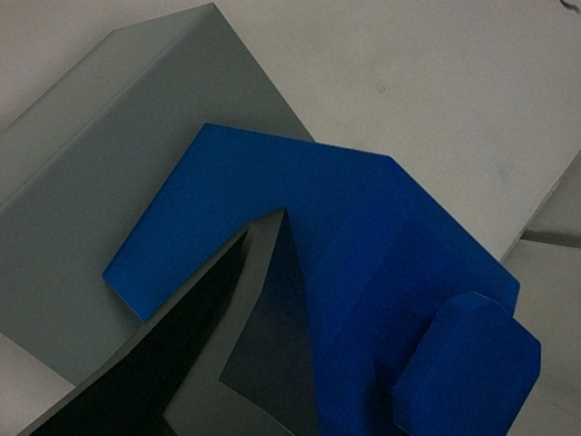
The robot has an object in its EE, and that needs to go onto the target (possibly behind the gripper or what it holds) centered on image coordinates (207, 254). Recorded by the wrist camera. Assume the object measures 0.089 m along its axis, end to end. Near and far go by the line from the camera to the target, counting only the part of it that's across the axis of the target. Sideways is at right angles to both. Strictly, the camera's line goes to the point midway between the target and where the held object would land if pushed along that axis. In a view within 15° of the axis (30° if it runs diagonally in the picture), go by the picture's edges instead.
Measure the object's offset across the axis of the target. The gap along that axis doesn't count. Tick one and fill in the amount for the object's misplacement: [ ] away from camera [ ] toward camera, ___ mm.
Away from camera, 1 mm

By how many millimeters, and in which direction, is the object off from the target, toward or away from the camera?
1 mm away from the camera

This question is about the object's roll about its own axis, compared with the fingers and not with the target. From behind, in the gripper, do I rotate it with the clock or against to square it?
with

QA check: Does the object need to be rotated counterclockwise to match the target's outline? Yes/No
No

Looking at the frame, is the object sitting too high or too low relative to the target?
Too high

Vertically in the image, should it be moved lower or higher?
Lower

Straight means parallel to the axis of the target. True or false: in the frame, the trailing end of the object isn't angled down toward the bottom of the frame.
False

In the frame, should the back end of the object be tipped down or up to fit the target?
up
